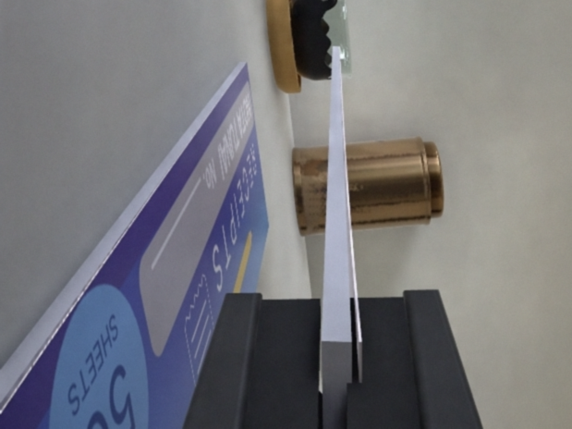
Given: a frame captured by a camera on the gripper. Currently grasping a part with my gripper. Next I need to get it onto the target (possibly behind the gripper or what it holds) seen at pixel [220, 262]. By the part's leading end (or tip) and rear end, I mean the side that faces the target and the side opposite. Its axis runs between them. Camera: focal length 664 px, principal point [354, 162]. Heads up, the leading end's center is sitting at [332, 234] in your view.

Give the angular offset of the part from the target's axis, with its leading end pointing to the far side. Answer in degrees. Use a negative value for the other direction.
-1.1

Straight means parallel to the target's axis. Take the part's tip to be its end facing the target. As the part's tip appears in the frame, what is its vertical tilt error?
Tip tilted up

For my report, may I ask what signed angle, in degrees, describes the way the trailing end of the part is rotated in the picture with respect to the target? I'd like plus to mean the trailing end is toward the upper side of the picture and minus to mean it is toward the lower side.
-4.8°

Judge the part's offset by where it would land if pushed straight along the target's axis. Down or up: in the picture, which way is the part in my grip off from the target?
up

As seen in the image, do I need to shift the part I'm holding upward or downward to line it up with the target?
downward

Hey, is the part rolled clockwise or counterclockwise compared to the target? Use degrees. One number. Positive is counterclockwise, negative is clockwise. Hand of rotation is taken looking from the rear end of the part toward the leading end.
-1.1

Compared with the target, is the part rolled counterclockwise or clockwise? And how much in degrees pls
Clockwise, 1.1°

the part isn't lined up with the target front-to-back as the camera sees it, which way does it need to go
back, away from the camera
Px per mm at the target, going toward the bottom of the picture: 3.0
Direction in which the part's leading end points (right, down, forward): [-1.00, 0.01, -0.03]
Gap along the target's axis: 39 mm
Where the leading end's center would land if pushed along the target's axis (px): [215, 245]
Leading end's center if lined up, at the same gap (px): [334, 250]
